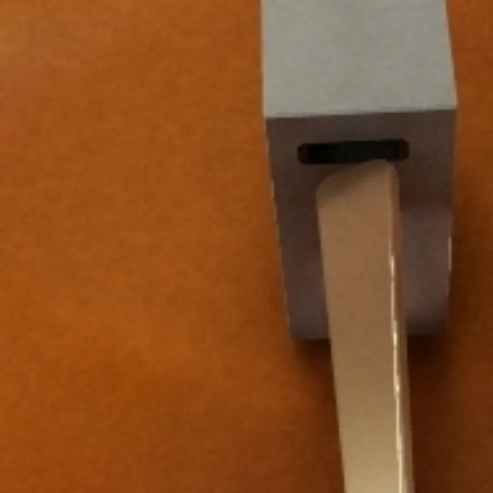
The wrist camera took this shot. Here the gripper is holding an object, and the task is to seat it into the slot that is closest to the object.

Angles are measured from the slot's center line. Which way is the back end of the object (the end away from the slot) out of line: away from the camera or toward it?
Toward it
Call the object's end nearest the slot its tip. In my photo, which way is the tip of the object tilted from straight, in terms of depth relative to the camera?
Away from the camera
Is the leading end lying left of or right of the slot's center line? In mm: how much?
Right, 0.2 mm
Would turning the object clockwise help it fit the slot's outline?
Yes.
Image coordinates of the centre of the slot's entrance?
(353, 152)
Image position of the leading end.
(355, 171)
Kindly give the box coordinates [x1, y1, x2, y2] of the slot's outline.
[306, 140, 399, 163]
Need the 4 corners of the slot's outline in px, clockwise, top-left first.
(306, 145), (399, 140), (399, 159), (307, 163)
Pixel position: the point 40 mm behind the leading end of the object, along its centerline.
(373, 405)
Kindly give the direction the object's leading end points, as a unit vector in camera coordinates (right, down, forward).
[0.00, -0.60, 0.80]
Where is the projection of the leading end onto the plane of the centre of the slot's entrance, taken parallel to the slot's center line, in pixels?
(354, 153)
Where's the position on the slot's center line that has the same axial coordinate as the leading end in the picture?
(354, 170)
